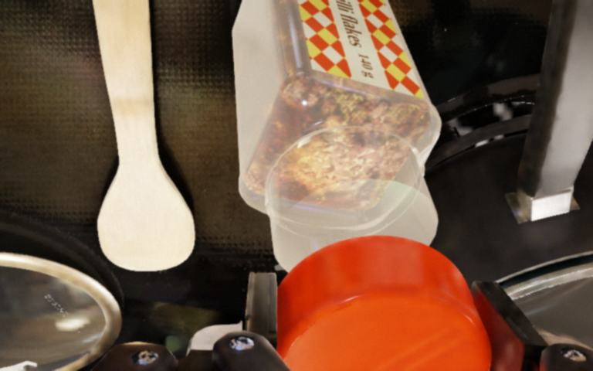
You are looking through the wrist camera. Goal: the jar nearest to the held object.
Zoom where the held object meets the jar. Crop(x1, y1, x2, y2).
crop(160, 11, 520, 371)
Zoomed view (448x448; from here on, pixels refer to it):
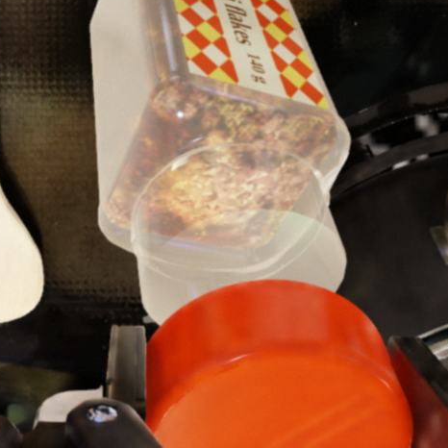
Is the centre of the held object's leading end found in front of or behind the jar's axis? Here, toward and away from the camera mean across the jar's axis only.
Behind
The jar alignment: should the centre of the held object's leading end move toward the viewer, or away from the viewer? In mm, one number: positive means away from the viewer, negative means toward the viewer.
-5.2
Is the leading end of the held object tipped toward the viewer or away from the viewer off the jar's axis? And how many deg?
Away, 18.8°
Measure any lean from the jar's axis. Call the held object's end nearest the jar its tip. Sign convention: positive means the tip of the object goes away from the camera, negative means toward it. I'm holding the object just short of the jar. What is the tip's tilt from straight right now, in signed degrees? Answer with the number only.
18.8
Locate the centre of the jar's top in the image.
(243, 282)
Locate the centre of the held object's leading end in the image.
(261, 384)
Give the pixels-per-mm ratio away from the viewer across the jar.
2.5
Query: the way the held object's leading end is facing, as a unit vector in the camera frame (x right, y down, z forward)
[-0.03, -0.46, 0.89]
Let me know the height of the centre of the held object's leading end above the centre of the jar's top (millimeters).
25.3 mm
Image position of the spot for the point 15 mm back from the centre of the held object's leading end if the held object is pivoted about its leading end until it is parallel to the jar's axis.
(275, 446)
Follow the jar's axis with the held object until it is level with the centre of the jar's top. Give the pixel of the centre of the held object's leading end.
(241, 296)
